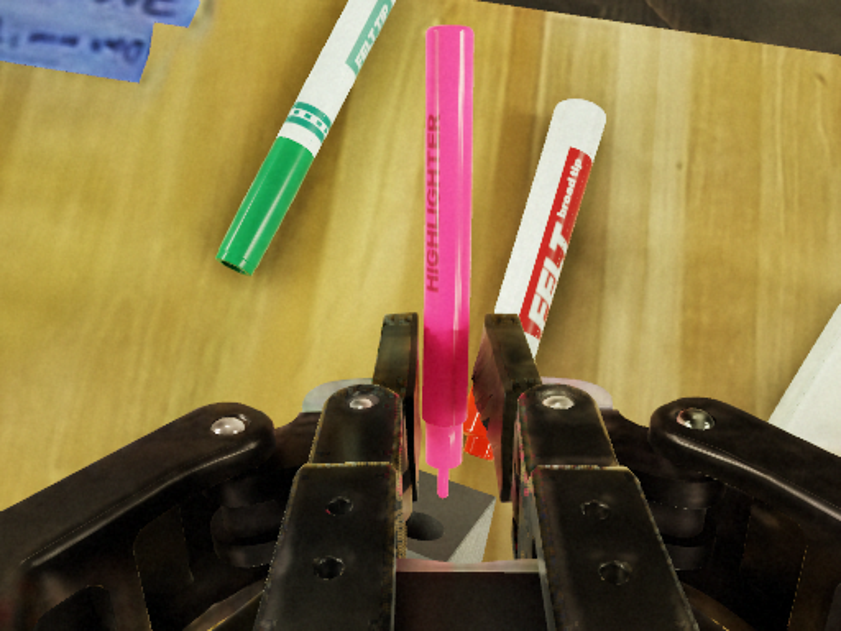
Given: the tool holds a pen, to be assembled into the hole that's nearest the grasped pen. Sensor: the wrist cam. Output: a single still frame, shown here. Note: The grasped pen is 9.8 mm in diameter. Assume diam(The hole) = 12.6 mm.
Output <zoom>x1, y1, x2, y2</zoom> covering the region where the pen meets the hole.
<zoom>310, 350, 580, 620</zoom>
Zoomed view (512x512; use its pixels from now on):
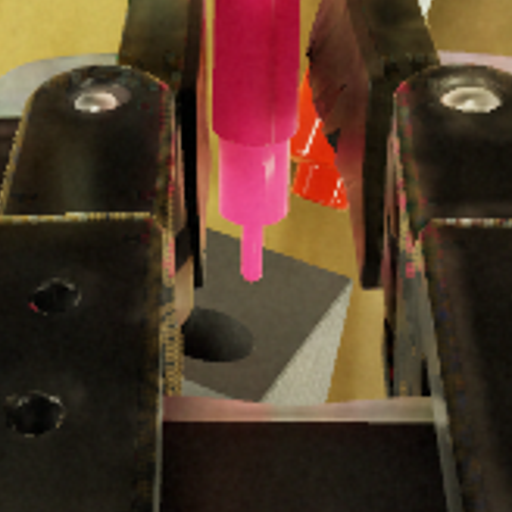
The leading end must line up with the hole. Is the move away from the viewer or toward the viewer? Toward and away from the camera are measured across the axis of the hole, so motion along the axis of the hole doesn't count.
toward
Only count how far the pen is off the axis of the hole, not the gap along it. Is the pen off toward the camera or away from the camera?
away from the camera
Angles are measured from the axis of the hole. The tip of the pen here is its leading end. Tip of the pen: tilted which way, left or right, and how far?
10° to the right
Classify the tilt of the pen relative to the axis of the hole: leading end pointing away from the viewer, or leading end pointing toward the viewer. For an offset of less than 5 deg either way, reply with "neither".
away
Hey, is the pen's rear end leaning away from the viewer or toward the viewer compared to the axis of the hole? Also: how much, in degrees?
toward, 8 deg
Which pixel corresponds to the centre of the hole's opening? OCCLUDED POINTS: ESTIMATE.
(203, 333)
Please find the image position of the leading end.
(252, 280)
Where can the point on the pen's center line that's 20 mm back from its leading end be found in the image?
(254, 126)
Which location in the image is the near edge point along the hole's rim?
(196, 359)
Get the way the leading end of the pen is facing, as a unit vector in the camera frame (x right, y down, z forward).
[0.00, 0.95, 0.30]
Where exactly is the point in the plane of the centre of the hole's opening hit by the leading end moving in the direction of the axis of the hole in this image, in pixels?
(240, 335)
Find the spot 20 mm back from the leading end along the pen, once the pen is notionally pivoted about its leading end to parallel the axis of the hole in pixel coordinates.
(285, 122)
